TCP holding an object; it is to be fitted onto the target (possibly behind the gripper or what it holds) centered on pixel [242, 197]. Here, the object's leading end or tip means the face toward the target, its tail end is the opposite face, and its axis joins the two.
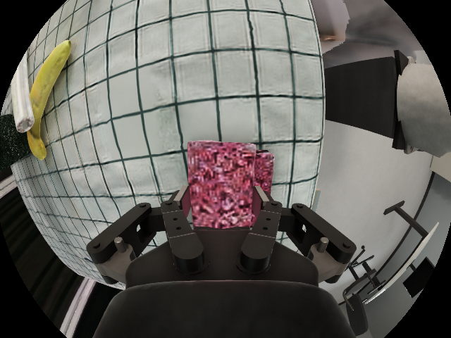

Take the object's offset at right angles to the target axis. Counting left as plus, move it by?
-20.8 mm
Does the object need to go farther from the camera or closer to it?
Farther from the camera, by 14.1 mm.
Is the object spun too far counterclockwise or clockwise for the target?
Clockwise
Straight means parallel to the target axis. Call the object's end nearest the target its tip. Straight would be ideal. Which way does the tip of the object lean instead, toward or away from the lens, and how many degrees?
Away from the lens, 8.0°
